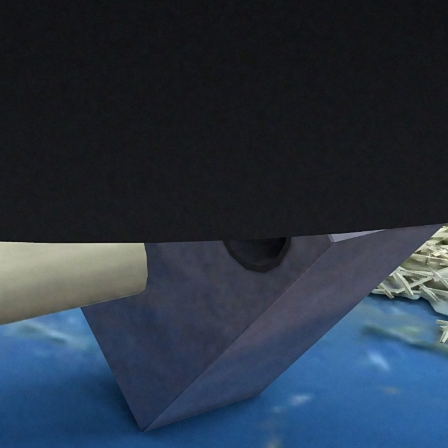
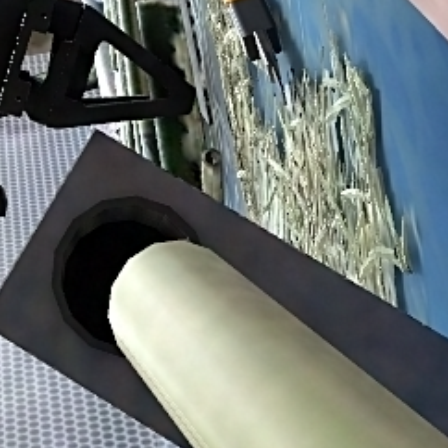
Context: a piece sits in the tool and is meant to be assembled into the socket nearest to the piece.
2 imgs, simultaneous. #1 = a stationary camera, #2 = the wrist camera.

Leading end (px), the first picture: [129, 246]
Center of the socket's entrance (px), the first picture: [251, 213]
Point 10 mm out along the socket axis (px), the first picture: [218, 220]
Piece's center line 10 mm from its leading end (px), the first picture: [86, 255]
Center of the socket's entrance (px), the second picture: [130, 275]
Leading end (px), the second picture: [174, 307]
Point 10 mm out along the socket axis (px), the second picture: [132, 273]
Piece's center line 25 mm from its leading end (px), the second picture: [213, 347]
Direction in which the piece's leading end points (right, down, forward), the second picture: [-0.17, 0.02, 0.99]
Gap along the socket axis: 0.029 m
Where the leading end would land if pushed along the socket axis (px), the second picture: [164, 310]
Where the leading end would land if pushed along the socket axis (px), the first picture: [231, 224]

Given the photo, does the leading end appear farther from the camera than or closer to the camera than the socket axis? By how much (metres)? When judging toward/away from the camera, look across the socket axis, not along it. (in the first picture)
0.008 m farther

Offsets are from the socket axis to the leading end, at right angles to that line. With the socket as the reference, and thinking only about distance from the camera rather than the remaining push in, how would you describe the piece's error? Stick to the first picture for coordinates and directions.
Further from the camera than the target

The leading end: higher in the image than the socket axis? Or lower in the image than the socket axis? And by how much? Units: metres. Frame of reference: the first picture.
0.001 m lower

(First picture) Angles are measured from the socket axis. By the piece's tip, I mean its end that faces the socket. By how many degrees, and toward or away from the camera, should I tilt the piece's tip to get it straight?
17.3 degrees, away from the camera.

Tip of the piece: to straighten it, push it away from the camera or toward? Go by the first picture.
Away

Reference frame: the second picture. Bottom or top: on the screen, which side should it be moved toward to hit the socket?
top

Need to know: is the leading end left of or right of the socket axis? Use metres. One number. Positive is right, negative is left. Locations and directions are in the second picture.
0.006
